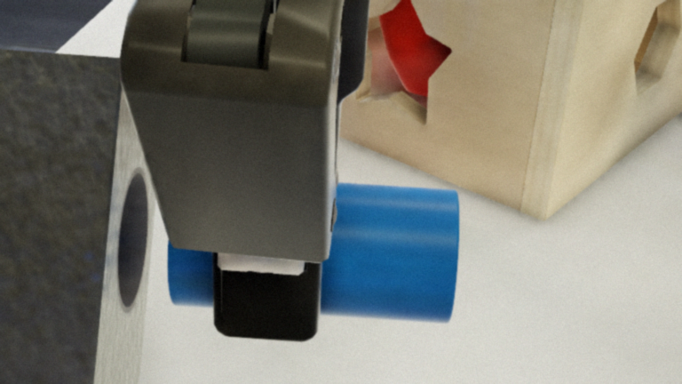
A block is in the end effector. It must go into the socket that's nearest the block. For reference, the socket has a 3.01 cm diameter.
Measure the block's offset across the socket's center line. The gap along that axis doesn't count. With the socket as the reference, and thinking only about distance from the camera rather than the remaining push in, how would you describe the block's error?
Closer to the camera than the target

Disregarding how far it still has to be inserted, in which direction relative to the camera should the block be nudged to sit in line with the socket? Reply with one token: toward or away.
away

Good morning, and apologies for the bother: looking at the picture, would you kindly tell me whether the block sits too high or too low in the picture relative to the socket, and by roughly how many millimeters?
Too high, by 1 mm

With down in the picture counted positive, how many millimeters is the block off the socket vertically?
-1 mm
